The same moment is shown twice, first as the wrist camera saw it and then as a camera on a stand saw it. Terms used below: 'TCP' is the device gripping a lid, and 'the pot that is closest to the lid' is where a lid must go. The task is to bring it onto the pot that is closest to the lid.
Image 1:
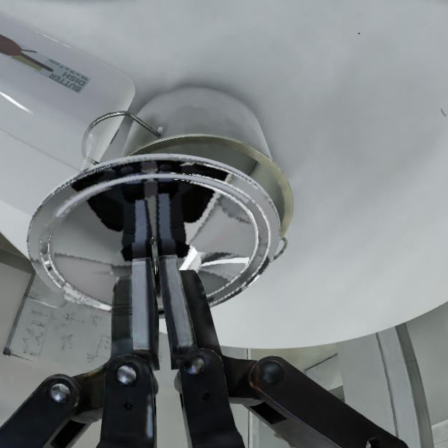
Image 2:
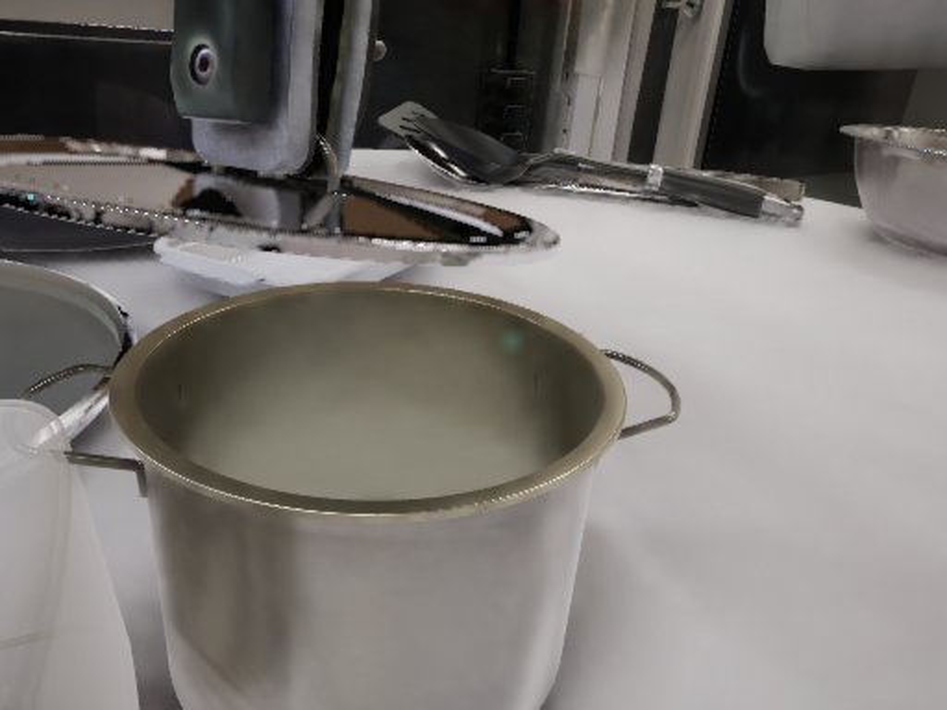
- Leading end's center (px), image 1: [155, 259]
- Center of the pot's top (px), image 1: [195, 222]
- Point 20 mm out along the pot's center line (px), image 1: [195, 254]
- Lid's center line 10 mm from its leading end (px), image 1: [157, 280]
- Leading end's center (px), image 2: [270, 201]
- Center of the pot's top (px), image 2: [380, 362]
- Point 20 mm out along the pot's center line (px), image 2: [382, 267]
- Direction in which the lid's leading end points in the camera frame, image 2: [-0.17, 0.95, 0.28]
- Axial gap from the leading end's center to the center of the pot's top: 32.5 mm
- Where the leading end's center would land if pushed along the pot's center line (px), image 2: [277, 370]
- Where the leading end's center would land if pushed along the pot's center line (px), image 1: [162, 203]

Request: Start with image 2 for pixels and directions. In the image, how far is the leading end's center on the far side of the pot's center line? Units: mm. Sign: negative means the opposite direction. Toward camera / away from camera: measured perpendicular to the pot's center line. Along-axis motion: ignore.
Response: -3.2

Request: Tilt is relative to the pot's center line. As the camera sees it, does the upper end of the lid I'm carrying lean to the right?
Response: Yes

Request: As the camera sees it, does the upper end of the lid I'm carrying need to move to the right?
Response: No

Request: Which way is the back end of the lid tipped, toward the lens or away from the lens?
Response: Away from the lens

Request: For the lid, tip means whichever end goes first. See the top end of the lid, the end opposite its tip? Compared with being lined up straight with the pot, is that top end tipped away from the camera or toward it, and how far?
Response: Away from the camera, 7 degrees.

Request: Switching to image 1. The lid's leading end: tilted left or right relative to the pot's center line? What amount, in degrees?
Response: Left, 10°

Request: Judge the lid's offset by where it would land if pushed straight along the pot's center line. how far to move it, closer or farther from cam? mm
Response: farther, 11.4 mm

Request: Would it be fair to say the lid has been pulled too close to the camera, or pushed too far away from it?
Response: pulled

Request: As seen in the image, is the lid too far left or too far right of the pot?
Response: Too far left

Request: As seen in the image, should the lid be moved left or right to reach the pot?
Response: Right
